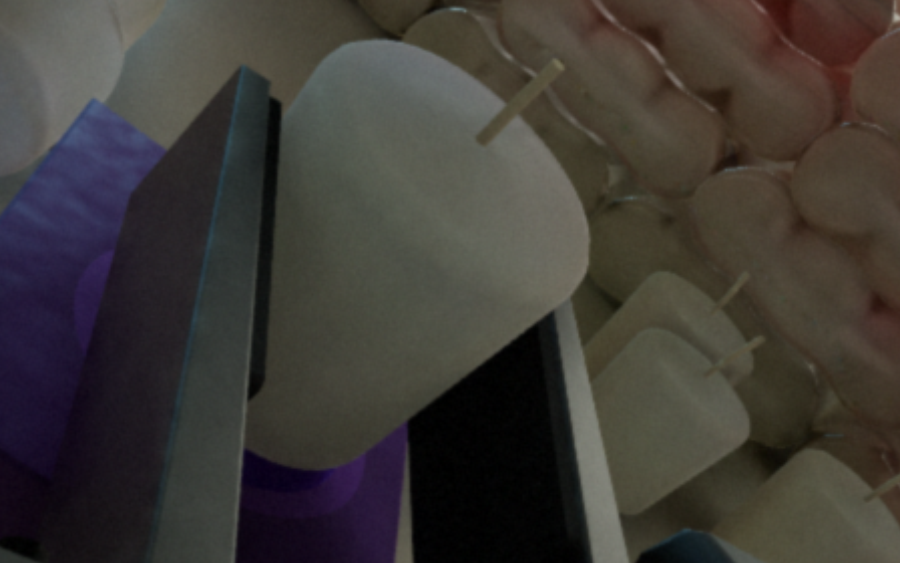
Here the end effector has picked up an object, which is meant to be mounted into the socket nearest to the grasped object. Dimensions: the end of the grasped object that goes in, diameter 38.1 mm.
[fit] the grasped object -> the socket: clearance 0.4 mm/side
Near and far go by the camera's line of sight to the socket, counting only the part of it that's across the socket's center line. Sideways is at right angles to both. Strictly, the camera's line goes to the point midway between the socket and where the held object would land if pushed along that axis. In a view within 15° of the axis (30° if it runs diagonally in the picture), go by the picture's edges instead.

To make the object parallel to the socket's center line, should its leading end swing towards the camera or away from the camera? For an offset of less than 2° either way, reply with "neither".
Towards
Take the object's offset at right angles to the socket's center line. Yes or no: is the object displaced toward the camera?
No
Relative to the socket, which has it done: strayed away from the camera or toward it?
away
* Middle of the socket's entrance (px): (227, 373)
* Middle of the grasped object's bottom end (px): (267, 365)
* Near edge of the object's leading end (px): (210, 430)
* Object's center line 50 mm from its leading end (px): (513, 106)
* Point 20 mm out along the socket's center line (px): (315, 273)
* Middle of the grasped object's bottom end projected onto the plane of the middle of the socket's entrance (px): (250, 384)
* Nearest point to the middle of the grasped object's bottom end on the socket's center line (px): (244, 353)
